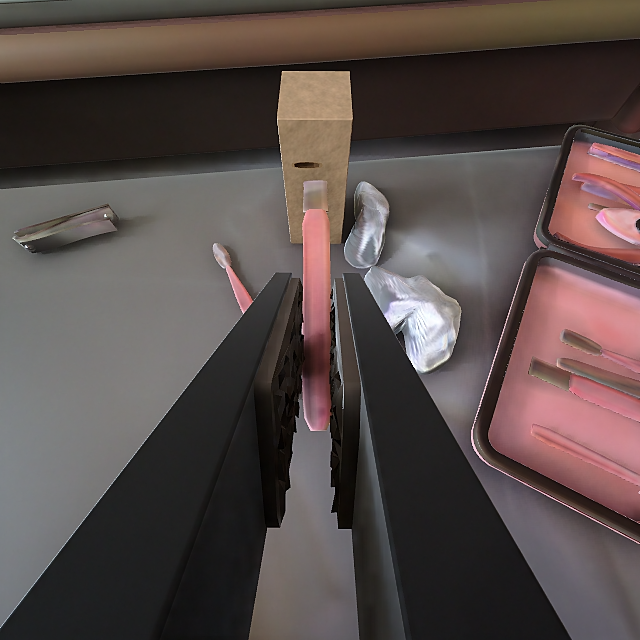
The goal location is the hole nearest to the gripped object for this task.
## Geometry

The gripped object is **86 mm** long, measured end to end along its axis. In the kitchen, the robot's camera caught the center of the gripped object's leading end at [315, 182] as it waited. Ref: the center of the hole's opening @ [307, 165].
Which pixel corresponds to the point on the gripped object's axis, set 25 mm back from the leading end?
[316, 235]
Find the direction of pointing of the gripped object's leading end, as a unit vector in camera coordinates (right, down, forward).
[-0.02, -0.89, 0.46]
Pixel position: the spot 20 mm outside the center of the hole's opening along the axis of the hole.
[305, 202]
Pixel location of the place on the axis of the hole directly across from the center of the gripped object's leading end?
[306, 186]
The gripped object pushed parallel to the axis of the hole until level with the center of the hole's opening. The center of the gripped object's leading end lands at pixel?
[315, 161]
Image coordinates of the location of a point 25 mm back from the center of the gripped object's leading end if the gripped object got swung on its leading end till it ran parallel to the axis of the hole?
[314, 235]
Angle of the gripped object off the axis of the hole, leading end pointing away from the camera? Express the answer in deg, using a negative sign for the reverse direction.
0
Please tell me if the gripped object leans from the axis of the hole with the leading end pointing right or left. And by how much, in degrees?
Left, 1°
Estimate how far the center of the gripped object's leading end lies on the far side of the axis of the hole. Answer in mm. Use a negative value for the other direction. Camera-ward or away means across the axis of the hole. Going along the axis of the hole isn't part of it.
-1.9
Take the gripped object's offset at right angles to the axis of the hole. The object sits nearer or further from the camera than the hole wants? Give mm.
Nearer, 1.9 mm.
